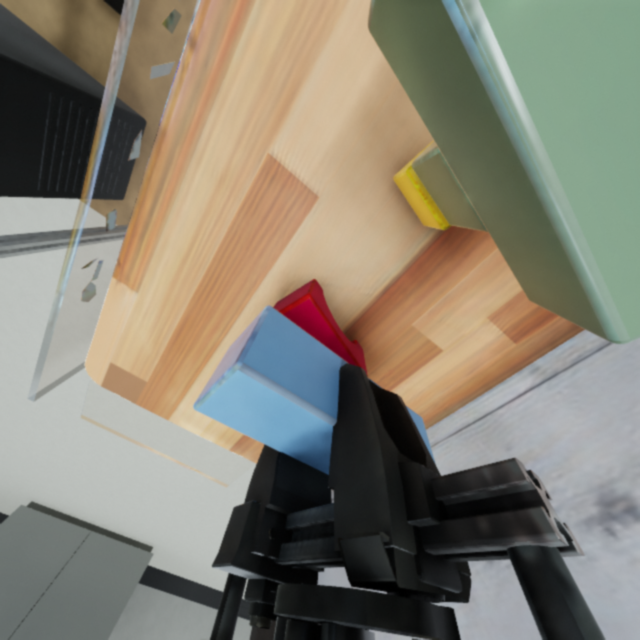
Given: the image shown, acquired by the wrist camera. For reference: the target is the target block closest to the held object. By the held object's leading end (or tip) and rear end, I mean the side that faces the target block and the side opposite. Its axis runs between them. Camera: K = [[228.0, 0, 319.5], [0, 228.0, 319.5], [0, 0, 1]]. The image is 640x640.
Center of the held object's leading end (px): [333, 383]
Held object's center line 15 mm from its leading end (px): [331, 415]
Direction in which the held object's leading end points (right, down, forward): [0.10, -0.58, 0.81]
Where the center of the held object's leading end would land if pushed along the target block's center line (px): [334, 352]

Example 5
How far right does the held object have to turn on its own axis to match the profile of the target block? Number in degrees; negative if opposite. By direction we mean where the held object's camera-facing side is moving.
14

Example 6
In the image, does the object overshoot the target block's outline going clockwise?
No.

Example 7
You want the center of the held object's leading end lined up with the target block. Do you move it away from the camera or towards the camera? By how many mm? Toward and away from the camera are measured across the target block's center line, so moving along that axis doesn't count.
0.9 mm away

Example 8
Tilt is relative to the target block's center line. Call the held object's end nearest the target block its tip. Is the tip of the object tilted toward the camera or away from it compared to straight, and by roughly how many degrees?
Toward the camera, 9°
